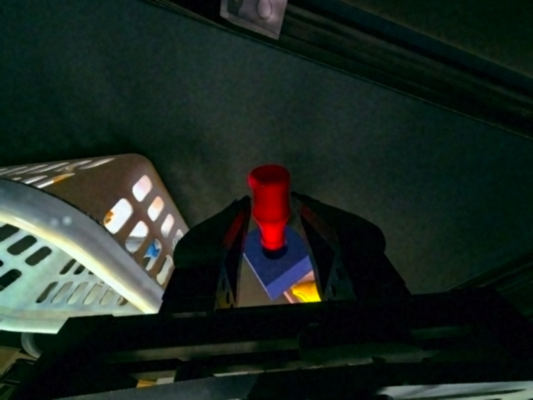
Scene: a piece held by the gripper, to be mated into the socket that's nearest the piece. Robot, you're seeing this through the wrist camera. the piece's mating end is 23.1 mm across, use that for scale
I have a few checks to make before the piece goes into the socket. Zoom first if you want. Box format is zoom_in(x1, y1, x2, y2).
zoom_in(190, 160, 330, 300)
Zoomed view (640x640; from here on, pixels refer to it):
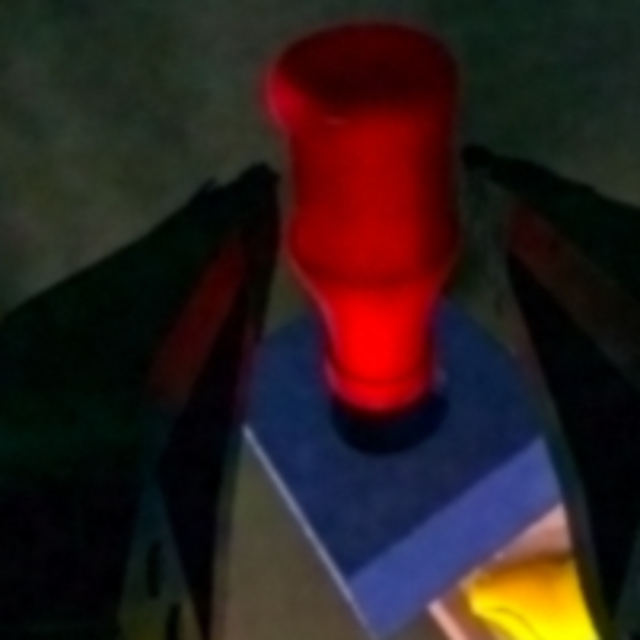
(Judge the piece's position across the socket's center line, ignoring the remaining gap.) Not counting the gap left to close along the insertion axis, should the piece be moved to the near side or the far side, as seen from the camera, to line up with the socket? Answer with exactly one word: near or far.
far
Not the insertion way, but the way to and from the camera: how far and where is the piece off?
1.8 mm too close to the camera
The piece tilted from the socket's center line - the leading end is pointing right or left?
left
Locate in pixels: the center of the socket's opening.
(389,401)
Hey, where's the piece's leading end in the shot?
(381,369)
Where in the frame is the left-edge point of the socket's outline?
(331,423)
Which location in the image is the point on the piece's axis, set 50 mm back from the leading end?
(370,184)
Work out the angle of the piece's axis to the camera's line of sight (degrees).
41°
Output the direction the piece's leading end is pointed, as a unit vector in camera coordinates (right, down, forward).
[0.06, 0.80, 0.60]
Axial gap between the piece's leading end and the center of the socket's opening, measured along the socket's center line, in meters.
0.0127 m
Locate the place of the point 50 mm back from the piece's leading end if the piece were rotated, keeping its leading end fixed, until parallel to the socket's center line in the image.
(315,193)
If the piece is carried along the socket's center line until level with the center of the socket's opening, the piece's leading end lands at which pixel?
(394,405)
